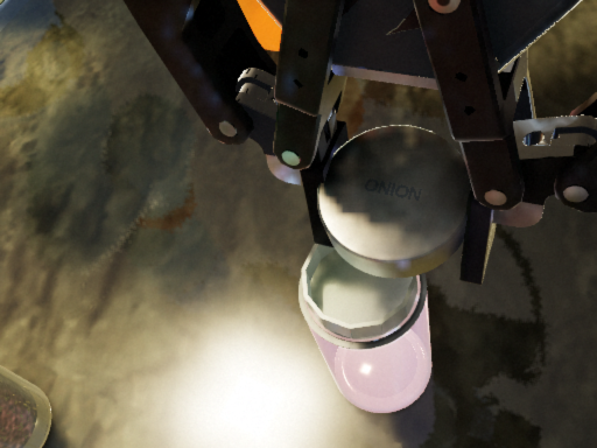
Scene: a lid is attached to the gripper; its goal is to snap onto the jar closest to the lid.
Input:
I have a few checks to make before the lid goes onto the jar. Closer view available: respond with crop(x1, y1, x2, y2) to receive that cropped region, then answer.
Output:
crop(220, 98, 570, 448)
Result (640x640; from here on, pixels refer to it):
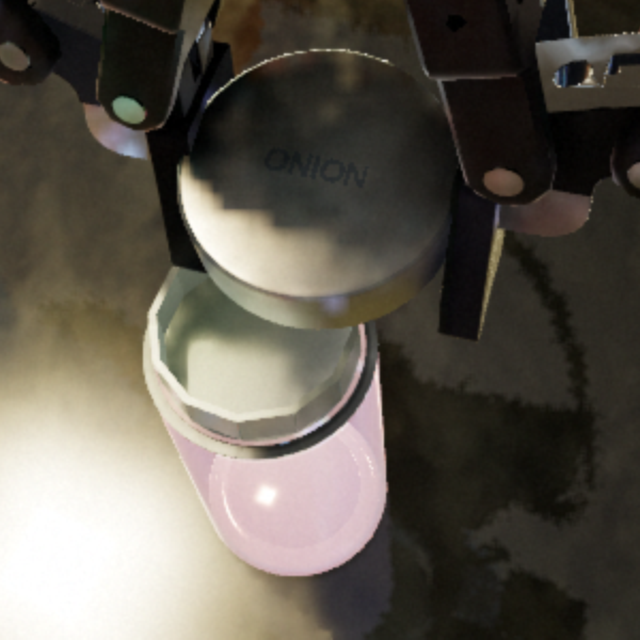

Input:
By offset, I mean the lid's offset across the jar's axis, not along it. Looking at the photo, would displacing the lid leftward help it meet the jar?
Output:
Yes

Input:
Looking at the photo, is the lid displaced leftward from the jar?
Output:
No

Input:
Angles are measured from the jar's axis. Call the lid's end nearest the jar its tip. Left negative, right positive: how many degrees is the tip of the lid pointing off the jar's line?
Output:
2°

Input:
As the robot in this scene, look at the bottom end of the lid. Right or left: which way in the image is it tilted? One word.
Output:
right

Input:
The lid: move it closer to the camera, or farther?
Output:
Closer

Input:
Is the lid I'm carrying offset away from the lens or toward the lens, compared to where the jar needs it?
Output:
It's offset away from the lens.

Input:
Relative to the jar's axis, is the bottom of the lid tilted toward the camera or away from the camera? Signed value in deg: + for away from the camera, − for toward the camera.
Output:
6

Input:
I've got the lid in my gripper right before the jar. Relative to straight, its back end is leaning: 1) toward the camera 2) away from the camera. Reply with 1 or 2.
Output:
1

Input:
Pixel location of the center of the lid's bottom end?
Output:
(322, 203)

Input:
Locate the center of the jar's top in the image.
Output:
(252, 321)

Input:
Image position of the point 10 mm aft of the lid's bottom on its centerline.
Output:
(316, 175)

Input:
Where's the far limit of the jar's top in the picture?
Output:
(237, 232)

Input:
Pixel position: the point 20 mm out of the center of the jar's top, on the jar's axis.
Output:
(237, 266)

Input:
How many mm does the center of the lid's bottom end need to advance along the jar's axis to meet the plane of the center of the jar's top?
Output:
23.2 mm

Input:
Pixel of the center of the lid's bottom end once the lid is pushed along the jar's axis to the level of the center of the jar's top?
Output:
(330, 272)
